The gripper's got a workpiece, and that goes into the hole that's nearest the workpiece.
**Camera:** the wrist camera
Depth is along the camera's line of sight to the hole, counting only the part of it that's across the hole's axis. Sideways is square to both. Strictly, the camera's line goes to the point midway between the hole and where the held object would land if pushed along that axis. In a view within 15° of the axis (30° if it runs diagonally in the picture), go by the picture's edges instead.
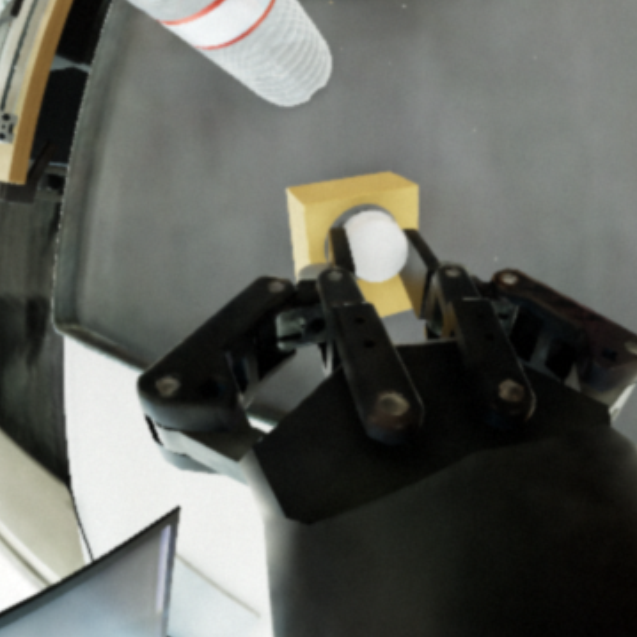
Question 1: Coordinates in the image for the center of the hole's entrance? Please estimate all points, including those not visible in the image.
[363, 243]
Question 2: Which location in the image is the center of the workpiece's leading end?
[370, 241]
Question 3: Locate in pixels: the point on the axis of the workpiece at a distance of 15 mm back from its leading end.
[377, 251]
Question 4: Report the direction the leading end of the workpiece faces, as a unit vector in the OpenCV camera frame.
[-0.05, -0.20, 0.98]
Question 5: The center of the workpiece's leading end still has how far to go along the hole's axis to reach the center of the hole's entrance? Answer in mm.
14 mm
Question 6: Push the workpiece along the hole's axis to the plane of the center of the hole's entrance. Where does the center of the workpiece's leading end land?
[357, 230]
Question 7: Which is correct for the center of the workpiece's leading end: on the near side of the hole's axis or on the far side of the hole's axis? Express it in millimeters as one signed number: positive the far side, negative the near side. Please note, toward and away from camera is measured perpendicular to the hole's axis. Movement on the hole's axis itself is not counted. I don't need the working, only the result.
-7
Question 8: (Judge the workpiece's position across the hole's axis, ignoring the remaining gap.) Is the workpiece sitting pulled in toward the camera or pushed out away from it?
Pulled in toward the camera, 7 mm.
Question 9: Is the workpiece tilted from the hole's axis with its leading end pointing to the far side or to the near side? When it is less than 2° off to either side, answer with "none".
Far side
